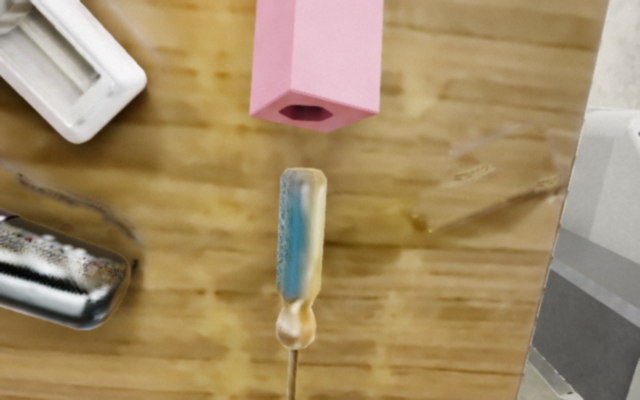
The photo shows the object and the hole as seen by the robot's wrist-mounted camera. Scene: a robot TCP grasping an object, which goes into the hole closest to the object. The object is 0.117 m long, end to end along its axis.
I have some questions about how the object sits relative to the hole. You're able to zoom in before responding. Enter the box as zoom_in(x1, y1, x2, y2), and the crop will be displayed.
zoom_in(170, 100, 470, 400)
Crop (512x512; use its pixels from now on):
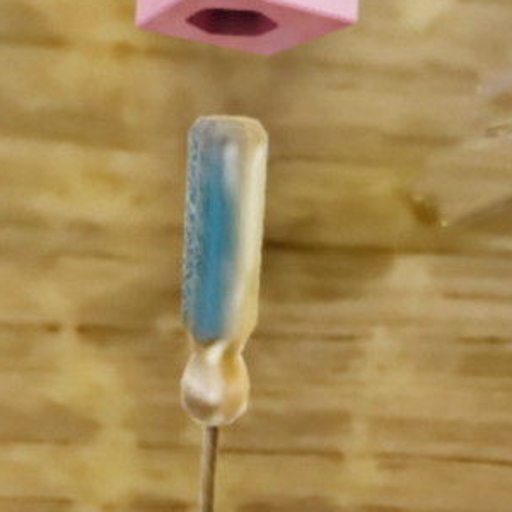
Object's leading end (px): (229, 115)
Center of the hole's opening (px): (232, 23)
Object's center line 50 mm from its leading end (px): (215, 383)
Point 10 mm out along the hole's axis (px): (229, 81)
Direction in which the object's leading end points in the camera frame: [0.06, -0.98, -0.18]
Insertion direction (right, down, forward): [0.05, -1.00, 0.08]
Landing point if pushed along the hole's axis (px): (233, 30)
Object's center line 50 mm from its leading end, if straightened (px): (213, 413)
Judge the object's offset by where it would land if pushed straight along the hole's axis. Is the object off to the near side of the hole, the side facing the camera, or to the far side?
far
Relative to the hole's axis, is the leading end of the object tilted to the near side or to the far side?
Near side
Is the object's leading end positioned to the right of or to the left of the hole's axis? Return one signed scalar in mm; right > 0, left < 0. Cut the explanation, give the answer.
0.3
